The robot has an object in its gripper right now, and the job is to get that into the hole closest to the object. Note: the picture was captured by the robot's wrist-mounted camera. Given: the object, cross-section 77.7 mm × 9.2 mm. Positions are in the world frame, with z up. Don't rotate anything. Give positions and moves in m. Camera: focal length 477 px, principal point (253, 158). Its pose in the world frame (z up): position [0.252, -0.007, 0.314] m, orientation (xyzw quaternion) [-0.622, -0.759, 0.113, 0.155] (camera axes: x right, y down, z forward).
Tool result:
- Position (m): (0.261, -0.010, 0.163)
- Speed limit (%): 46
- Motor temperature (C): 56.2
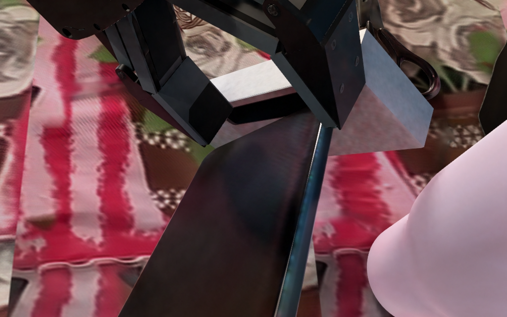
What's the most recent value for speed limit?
46%

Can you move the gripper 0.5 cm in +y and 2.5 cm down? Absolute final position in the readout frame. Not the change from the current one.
(0.261, -0.005, 0.138)

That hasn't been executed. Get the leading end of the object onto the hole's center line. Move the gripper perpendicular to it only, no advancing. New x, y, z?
(0.261, -0.010, 0.163)
